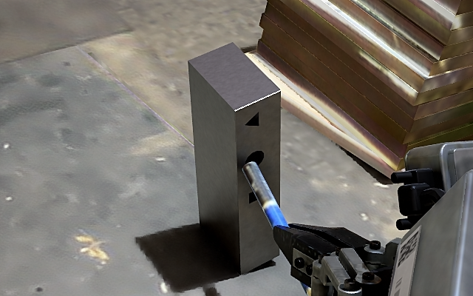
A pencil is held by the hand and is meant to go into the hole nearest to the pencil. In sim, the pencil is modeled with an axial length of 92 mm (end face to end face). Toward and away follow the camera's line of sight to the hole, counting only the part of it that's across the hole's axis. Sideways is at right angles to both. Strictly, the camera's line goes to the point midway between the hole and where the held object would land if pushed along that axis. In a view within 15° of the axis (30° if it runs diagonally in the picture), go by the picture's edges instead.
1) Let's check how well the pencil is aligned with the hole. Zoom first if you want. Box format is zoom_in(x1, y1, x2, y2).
zoom_in(210, 140, 310, 240)
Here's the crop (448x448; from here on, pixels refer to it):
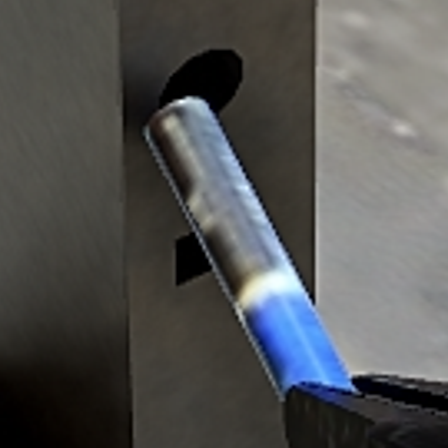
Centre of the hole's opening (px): (201, 88)
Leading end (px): (176, 119)
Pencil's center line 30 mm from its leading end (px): (279, 318)
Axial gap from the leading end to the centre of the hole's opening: 0.0017 m
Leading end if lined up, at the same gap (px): (209, 96)

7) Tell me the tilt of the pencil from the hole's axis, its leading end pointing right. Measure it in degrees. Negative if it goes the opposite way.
13

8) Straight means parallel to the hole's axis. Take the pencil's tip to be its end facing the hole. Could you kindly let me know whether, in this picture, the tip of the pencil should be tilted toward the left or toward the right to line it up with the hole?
The tip should be tilted toward the left.

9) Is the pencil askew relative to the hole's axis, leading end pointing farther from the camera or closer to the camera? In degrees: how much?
Closer, 6°

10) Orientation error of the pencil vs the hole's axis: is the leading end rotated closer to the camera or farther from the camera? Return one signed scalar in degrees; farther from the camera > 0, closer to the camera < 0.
-6
